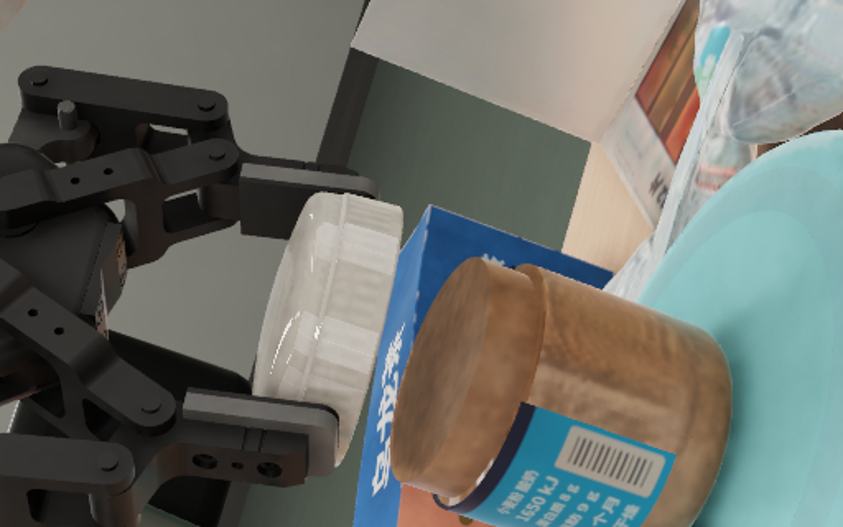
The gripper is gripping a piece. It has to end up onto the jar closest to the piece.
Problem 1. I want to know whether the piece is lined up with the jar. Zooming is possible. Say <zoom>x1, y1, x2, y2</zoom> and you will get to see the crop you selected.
<zoom>70, 27, 570, 527</zoom>
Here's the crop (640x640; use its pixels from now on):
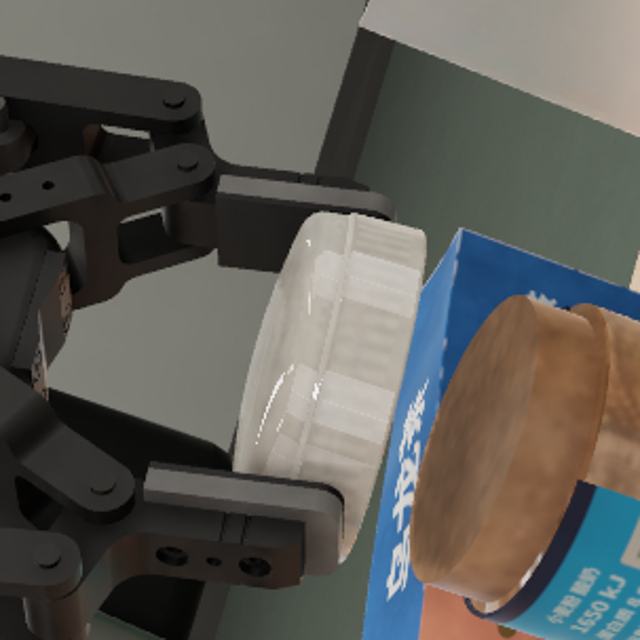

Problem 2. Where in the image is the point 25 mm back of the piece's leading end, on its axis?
(263, 367)

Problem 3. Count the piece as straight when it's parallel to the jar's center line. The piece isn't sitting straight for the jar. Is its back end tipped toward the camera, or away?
Away

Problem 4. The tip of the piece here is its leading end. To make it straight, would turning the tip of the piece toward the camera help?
No

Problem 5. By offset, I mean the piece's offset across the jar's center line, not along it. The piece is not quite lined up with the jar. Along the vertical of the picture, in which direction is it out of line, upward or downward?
Upward

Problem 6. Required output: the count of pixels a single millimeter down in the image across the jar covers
4.9

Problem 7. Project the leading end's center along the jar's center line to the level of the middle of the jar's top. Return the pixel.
(464, 425)

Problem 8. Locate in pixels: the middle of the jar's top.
(471, 437)

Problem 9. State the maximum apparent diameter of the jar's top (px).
305 px

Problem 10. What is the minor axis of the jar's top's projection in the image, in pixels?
87 px

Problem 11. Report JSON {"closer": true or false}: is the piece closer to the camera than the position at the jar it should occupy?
{"closer": false}

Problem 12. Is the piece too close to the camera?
No.

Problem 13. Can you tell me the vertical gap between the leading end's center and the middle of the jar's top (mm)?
18.5 mm

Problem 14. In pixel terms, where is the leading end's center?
(382, 396)

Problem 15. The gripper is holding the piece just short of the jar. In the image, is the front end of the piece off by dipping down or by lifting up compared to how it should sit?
up

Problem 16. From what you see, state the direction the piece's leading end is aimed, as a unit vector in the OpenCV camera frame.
[0.96, 0.24, 0.11]

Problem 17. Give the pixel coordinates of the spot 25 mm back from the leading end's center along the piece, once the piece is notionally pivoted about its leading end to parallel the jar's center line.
(268, 357)
